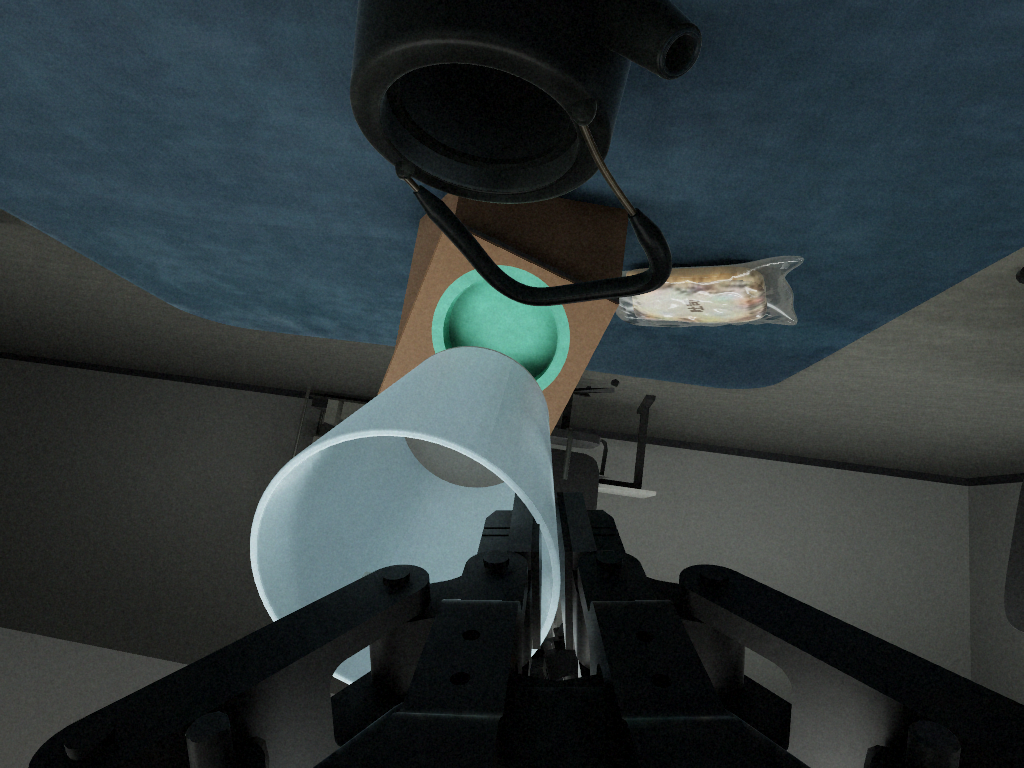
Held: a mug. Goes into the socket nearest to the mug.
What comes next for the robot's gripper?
Tilt the mug's rear end 3° left, pivoting on its leading end. Shift the mug 5.8 mm left and 14.5 mm up in the image. Then push it straight in.

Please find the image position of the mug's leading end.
[472, 419]

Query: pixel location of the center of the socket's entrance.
[499, 336]

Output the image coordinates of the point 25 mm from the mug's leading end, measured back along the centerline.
[461, 443]

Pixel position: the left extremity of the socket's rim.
[443, 334]

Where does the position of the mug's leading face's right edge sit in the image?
[549, 422]

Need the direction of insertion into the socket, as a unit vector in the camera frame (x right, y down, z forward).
[0.16, -0.29, 0.94]

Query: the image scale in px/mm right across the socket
1.8

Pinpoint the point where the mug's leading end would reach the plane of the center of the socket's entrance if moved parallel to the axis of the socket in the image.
[509, 362]
